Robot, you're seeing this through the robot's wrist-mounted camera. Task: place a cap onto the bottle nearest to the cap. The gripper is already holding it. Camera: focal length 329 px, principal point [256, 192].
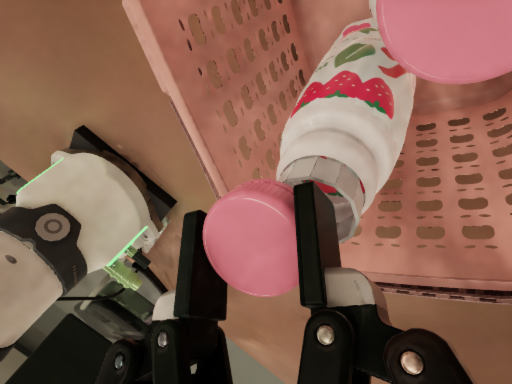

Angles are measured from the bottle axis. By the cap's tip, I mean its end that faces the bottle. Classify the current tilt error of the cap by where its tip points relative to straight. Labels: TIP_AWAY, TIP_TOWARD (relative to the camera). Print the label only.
TIP_AWAY
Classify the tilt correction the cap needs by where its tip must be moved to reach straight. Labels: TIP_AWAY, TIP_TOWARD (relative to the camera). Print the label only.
TIP_TOWARD
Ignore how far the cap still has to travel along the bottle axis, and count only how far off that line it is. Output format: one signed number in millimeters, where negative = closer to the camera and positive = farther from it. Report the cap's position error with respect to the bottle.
8.8
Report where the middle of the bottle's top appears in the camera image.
[311, 214]
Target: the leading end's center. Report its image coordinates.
[267, 229]
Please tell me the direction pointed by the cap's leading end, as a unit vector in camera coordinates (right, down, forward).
[0.36, -0.29, 0.88]
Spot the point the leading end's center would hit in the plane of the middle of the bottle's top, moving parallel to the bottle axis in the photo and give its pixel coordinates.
[274, 215]
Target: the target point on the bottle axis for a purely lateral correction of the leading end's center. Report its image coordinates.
[305, 229]
